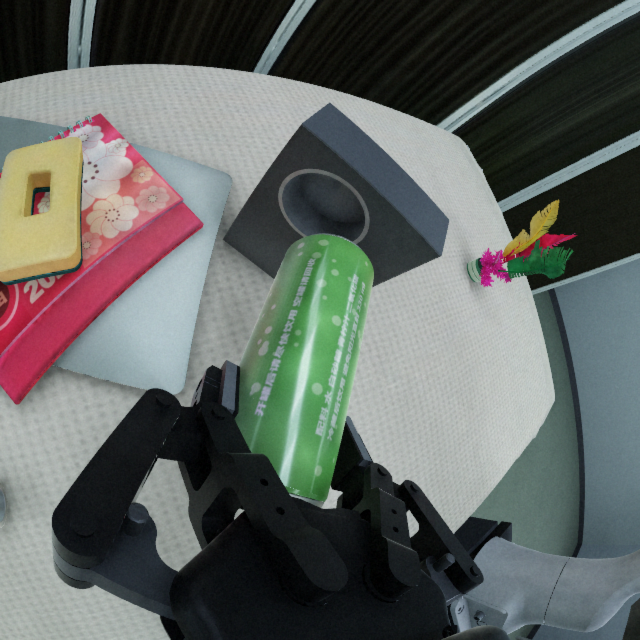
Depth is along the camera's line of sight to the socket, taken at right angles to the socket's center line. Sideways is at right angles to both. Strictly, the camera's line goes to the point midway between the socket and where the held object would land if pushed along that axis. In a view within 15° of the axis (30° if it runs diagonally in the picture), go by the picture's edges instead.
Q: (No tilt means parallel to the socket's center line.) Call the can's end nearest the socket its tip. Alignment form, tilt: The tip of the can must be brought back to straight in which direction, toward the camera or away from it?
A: The tip must be brought back 7° toward the camera.
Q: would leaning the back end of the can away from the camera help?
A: yes
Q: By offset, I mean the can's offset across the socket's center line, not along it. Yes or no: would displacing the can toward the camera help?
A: Yes
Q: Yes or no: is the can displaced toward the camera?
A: No
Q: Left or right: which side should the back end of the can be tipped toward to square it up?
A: Left
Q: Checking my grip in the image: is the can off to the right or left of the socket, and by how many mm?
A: Right, 22.2 mm
